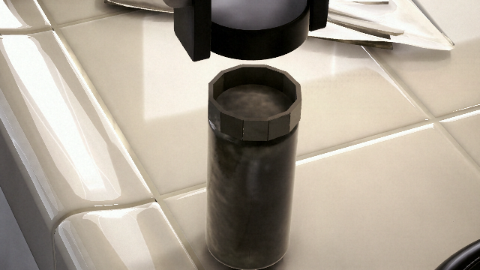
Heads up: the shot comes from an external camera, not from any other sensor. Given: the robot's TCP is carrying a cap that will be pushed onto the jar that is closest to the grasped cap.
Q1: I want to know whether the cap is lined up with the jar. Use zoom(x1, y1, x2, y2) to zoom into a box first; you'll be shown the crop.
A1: zoom(140, 0, 330, 190)
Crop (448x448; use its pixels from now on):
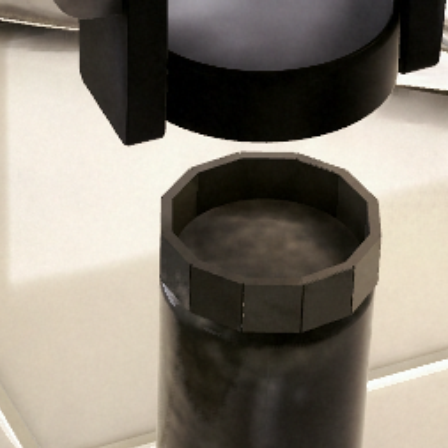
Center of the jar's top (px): (270, 215)
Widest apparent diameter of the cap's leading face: 270 px
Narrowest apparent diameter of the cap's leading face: 143 px
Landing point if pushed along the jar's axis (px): (254, 225)
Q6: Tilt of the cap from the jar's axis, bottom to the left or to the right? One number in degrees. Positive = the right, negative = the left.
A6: 3
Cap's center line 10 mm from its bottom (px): (262, 18)
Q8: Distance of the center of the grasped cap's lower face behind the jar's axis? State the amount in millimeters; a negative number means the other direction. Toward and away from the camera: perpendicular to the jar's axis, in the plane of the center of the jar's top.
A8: -3.1
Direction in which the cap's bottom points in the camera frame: [0.01, 0.80, 0.60]
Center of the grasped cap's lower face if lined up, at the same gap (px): (278, 60)
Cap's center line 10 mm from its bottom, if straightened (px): (265, 20)
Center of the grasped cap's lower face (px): (262, 69)
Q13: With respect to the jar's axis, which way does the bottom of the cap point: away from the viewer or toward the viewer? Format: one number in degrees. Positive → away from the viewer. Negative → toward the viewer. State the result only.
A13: -3
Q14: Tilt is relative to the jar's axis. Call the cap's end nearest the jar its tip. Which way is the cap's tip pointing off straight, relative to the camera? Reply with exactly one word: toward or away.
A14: toward
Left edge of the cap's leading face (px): (127, 67)
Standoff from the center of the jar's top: 33.1 mm
